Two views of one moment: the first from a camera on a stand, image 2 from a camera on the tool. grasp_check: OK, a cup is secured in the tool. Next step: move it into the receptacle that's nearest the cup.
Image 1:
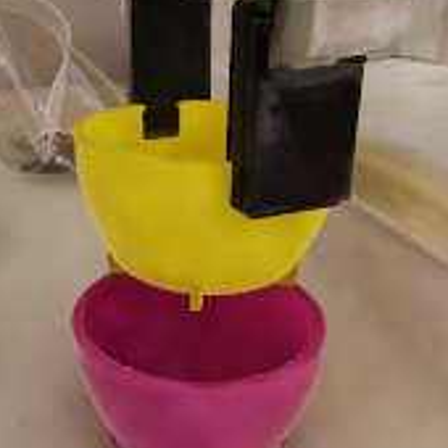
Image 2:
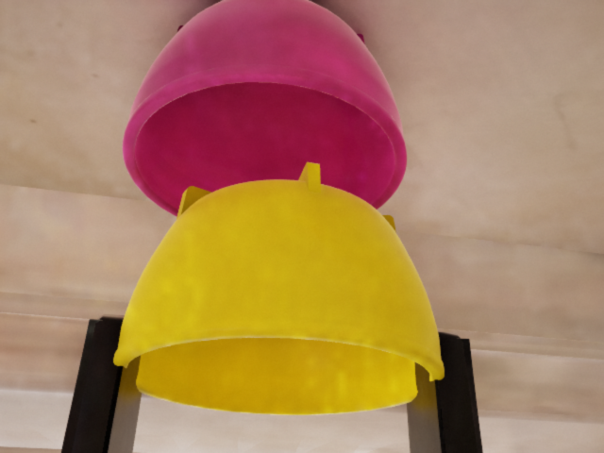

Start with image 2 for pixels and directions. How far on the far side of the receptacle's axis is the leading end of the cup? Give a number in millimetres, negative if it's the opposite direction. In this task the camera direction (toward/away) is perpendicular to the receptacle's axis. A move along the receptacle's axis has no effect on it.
+4
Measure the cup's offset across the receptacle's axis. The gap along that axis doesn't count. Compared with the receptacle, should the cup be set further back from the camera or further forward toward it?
Further forward
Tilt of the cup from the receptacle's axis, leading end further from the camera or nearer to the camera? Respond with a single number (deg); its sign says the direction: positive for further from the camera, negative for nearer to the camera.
-1
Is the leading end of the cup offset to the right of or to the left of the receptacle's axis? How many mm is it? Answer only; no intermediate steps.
4 mm right
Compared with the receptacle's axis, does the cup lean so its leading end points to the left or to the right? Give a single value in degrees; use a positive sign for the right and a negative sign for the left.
+1
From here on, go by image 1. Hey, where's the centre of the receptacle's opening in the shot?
x=195, y=308
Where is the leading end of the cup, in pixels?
x=201, y=264
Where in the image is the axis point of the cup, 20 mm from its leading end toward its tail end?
x=204, y=186
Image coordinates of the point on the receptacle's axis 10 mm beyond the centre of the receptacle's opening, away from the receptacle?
x=195, y=271
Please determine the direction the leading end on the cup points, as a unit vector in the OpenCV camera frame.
[0.01, 0.94, 0.34]
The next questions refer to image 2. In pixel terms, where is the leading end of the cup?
x=285, y=218
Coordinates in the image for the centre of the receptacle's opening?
x=265, y=173
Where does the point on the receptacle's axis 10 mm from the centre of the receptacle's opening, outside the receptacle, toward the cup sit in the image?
x=263, y=214
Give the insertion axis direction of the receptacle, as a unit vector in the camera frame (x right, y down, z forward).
[0.01, -0.87, 0.49]
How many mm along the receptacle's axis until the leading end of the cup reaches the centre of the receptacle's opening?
9 mm
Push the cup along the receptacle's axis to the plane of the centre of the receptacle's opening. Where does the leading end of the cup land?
x=286, y=183
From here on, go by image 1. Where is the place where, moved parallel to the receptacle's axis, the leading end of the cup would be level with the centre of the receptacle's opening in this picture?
x=200, y=297
